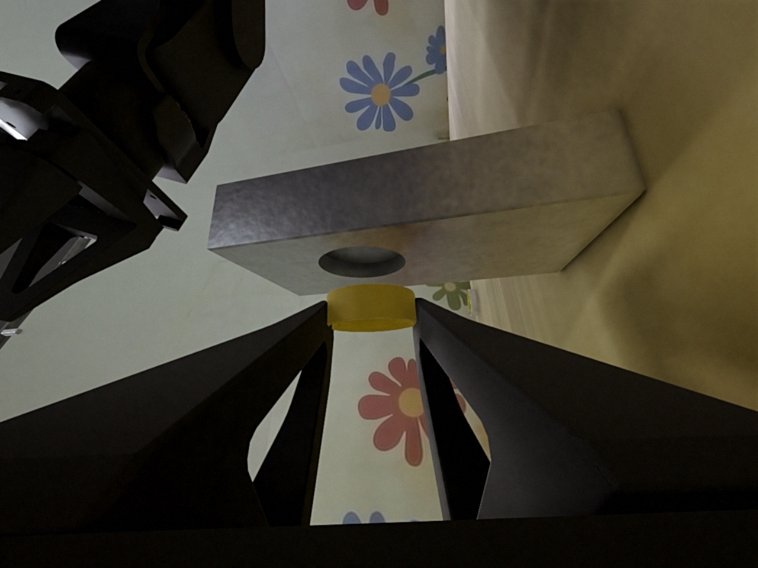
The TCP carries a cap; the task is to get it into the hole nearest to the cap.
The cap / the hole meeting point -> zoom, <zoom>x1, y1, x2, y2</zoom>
<zoom>300, 190, 480, 370</zoom>
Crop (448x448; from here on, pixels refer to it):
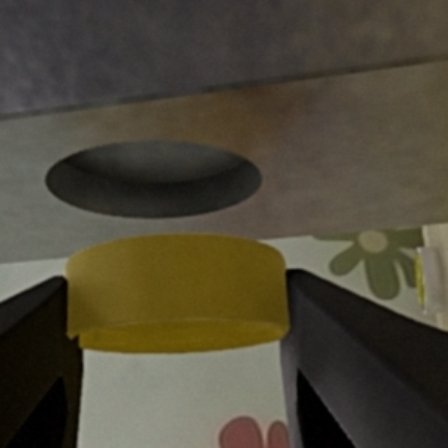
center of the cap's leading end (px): (175, 262)
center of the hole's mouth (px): (154, 185)
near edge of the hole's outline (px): (152, 140)
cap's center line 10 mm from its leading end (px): (177, 336)
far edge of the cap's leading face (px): (174, 286)
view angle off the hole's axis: 69 deg
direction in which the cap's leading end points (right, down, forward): [-0.04, -0.96, 0.29]
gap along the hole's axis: 11.7 mm
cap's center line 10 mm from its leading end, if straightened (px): (176, 336)
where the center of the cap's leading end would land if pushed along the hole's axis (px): (173, 179)
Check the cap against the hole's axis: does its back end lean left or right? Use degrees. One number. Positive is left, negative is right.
-1
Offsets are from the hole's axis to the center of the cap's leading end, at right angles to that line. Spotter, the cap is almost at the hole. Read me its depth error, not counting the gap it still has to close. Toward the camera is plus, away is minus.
+1.9 mm
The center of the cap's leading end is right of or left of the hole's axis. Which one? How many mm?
right, 2.6 mm
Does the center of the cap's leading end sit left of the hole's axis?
no
